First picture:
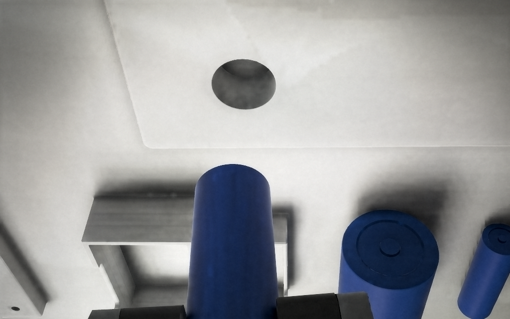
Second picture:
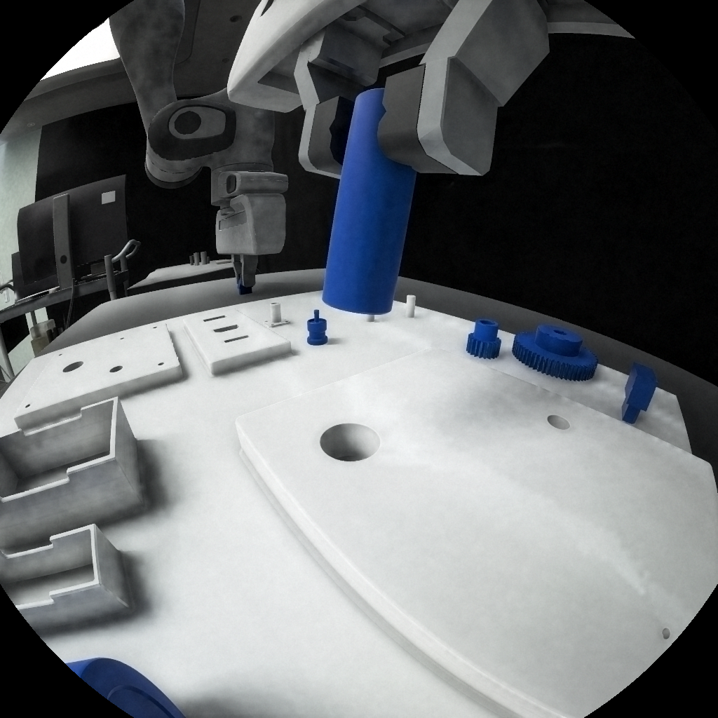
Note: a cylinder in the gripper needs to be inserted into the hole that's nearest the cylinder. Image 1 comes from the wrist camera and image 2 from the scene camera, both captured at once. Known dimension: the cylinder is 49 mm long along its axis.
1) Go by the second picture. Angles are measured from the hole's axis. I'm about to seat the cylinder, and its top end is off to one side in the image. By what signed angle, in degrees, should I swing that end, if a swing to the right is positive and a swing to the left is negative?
-8.3°

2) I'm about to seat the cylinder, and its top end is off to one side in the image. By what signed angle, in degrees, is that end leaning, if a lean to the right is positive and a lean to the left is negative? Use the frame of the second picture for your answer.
8.3°

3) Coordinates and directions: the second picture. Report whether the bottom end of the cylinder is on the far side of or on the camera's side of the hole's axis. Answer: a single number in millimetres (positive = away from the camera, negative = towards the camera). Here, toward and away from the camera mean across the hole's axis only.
1.5

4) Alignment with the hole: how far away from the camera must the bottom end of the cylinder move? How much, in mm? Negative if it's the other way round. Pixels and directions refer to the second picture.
-1.5
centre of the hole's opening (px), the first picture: (243, 85)
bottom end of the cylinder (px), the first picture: (232, 191)
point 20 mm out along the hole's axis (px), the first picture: (239, 139)
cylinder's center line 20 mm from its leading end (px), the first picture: (232, 264)
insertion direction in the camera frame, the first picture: [0.04, -0.73, 0.68]
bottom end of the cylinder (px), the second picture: (356, 305)
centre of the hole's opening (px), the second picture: (350, 440)
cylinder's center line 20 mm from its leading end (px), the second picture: (371, 219)
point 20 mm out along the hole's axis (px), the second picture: (350, 377)
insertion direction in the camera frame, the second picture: [-0.02, 0.92, 0.40]
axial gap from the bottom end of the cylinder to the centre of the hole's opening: 37.7 mm
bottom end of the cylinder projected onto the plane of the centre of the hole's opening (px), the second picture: (355, 437)
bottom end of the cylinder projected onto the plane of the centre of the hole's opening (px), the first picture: (242, 79)

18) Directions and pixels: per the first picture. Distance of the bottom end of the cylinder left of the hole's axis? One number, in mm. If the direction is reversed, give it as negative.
0.6
